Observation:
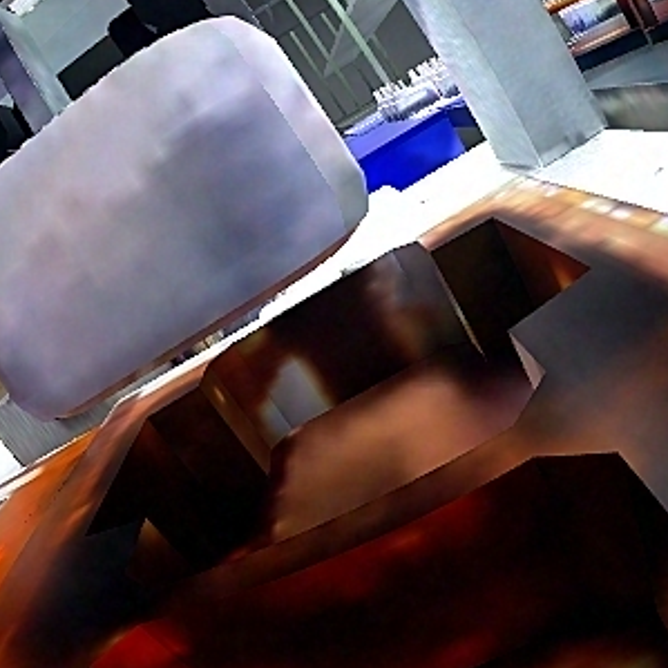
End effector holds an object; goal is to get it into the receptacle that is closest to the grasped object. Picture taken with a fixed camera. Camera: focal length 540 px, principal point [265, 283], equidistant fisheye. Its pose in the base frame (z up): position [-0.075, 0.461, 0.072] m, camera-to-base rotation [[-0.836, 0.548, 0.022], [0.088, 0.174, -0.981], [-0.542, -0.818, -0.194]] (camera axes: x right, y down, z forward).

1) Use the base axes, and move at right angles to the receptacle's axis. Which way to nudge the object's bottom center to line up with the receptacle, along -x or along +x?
-x

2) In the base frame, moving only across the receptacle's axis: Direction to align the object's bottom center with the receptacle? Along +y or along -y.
+y

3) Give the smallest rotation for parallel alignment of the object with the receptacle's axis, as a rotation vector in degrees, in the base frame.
[-4, 0, 0]

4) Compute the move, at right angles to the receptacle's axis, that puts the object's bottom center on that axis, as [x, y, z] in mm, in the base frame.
[-3.6, 2.1, 0.0]

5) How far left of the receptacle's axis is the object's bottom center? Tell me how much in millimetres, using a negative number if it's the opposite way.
3.4

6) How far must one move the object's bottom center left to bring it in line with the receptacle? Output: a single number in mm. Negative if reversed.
-3.4

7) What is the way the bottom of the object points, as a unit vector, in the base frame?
[0.00, 0.07, -1.00]

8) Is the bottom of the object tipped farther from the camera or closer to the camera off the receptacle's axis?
closer

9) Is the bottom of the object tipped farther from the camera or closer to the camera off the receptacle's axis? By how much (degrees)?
closer, 4.1°

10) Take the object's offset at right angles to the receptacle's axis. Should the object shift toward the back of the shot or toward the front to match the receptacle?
Toward the front

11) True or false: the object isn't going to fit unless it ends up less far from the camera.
True

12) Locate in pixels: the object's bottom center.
[232, 286]

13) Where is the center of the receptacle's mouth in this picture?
[311, 367]

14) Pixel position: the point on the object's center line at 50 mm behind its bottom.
[82, 57]

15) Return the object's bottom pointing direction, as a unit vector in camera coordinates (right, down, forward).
[0.55, 0.83, 0.12]

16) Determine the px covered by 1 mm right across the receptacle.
5.6

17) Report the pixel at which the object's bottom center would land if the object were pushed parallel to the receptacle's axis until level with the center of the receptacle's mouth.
[292, 374]

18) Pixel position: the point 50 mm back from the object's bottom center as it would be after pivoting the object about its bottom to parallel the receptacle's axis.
[77, 52]

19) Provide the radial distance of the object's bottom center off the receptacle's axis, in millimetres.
4.1 mm
